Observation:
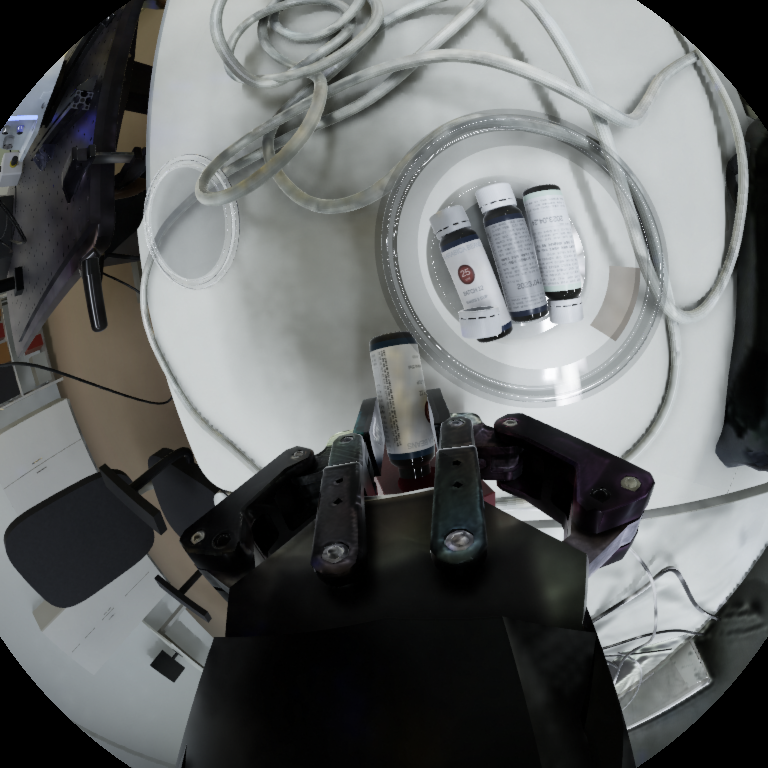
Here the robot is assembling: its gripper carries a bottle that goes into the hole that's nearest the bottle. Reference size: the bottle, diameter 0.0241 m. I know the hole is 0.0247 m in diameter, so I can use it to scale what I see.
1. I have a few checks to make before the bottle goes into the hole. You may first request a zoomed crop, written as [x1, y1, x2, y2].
[250, 270, 510, 530]
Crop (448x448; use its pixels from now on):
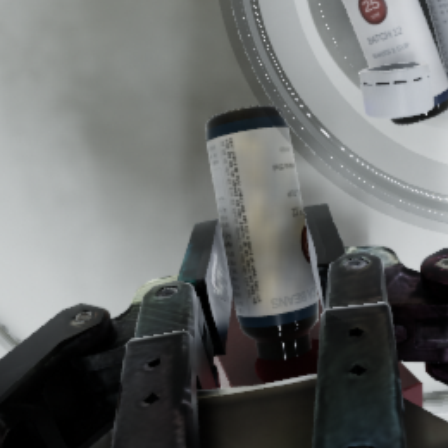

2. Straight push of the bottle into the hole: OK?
Not yet. Swing the bottle's rear end 20° toward the viewer, pivoting on its leading end. Move the bottle 3 mm to the right. Then slide it straight in.
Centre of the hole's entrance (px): (295, 361)
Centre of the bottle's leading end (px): (284, 351)
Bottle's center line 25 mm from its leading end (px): (270, 268)
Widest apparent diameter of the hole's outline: 83 px
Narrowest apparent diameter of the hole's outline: 48 px
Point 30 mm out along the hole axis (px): (280, 273)
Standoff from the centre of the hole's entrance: 5 mm
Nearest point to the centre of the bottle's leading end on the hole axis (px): (293, 348)
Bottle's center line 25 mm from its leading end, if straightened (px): (271, 277)
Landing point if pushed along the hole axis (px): (287, 363)
